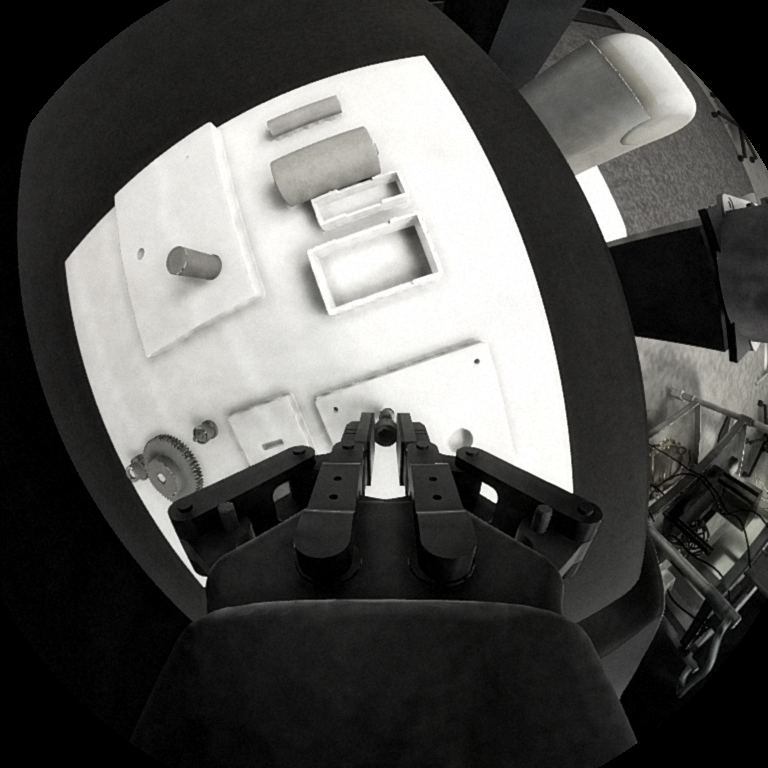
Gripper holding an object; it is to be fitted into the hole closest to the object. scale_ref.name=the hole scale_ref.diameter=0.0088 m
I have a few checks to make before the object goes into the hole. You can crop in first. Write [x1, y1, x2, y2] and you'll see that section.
[340, 360, 440, 460]
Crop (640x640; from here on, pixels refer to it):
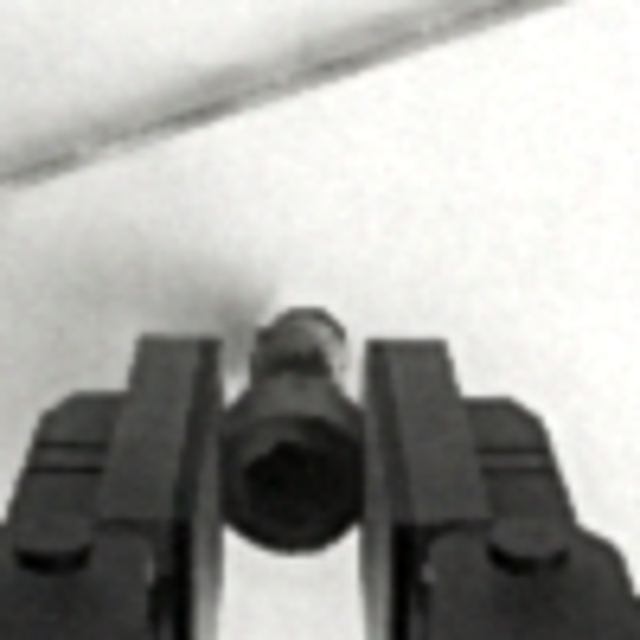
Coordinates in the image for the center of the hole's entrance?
(301, 351)
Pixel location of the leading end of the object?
(297, 354)
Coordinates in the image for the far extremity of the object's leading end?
(295, 396)
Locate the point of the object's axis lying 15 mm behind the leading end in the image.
(294, 419)
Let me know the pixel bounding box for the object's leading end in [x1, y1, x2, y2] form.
[253, 313, 342, 396]
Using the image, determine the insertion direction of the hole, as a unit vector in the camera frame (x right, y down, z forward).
[0.03, -0.22, 0.98]
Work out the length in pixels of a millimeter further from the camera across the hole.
10.0
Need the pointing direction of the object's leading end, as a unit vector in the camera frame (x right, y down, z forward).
[0.03, -0.27, 0.96]
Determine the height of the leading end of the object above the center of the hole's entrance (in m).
0.006 m
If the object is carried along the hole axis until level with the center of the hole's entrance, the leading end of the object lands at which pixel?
(299, 335)
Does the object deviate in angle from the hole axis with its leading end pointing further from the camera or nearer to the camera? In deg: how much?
nearer, 2.9°
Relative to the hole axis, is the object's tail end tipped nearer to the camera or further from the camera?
further
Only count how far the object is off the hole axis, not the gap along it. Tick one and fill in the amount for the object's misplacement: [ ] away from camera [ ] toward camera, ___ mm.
Toward camera, 2 mm
